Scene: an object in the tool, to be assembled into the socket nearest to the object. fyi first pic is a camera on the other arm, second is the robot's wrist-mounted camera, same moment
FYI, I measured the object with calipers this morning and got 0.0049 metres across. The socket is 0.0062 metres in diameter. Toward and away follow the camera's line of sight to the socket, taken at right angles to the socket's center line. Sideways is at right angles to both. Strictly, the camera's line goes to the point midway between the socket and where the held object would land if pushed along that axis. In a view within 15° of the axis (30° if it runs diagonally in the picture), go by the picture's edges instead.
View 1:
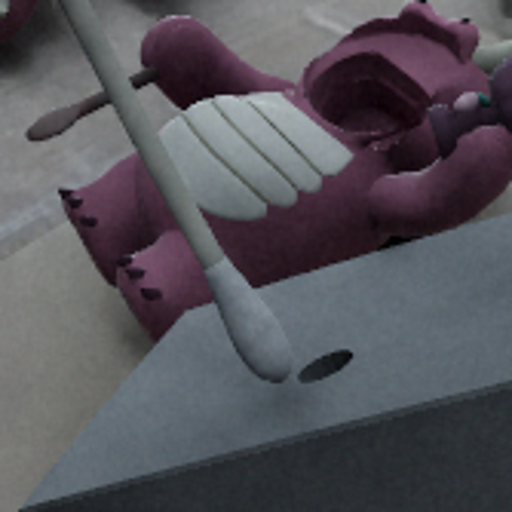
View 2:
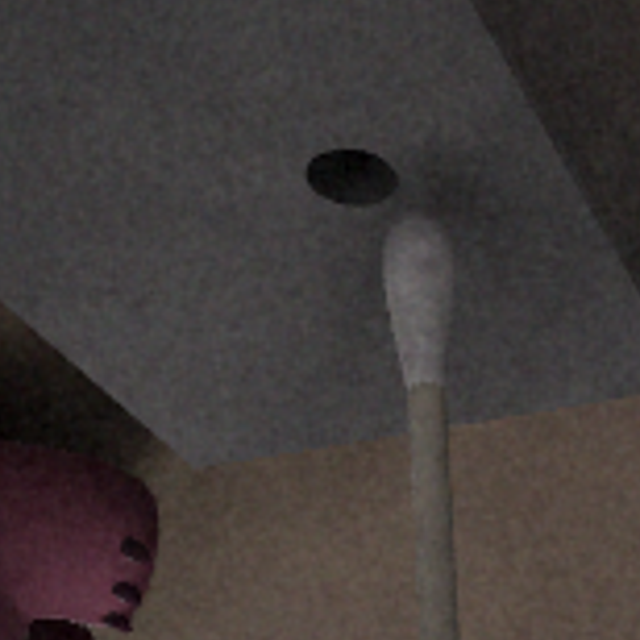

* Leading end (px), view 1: (283, 380)
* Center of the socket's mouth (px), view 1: (325, 366)
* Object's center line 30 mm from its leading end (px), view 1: (132, 115)
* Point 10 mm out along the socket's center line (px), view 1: (285, 278)
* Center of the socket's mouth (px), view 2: (351, 178)
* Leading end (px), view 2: (417, 209)
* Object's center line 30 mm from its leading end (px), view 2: (439, 619)
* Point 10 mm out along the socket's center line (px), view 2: (340, 305)
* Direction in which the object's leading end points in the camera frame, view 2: [-0.06, -0.93, 0.35]
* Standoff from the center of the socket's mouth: 1 mm
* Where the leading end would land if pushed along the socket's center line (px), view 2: (418, 194)
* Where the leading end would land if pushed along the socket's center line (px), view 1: (288, 390)

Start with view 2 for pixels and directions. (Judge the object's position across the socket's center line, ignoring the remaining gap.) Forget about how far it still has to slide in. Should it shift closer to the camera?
Yes

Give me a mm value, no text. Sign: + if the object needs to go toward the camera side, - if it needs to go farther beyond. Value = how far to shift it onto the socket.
1

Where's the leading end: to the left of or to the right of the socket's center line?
Right

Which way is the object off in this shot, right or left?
It's off to the right.

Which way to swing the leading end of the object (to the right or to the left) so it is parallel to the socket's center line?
Right

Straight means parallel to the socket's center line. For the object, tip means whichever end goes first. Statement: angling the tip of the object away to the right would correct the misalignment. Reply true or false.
true

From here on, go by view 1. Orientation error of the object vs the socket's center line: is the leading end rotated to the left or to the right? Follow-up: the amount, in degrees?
Right, 5 degrees

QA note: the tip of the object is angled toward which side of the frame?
Right

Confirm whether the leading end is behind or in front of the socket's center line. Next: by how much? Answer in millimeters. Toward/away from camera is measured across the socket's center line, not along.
In front, 2 mm

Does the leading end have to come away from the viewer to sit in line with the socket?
Yes
